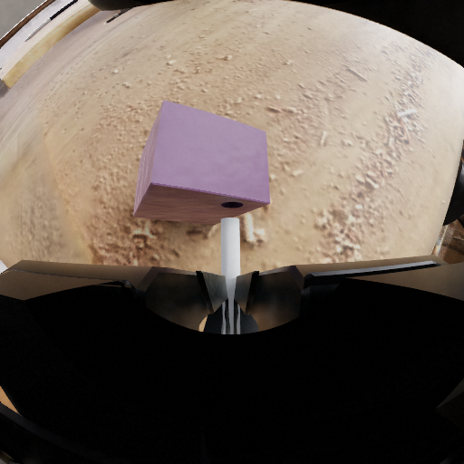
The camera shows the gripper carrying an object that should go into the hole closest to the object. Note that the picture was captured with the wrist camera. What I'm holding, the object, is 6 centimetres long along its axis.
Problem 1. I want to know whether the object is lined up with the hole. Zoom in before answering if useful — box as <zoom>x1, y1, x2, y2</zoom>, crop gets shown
<zoom>170, 170, 300, 300</zoom>
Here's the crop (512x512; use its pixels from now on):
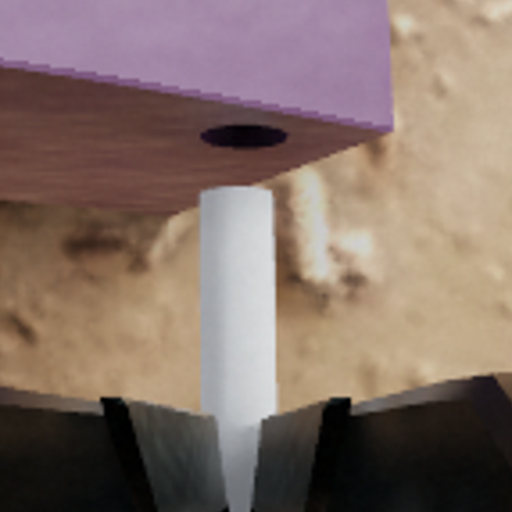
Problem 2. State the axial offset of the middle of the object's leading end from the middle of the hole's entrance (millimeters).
5.5
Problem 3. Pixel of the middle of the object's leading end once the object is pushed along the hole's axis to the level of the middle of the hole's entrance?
(236, 145)
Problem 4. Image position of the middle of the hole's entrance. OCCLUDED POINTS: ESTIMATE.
(244, 137)
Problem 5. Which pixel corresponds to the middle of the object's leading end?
(235, 195)
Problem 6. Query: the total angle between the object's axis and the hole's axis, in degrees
1
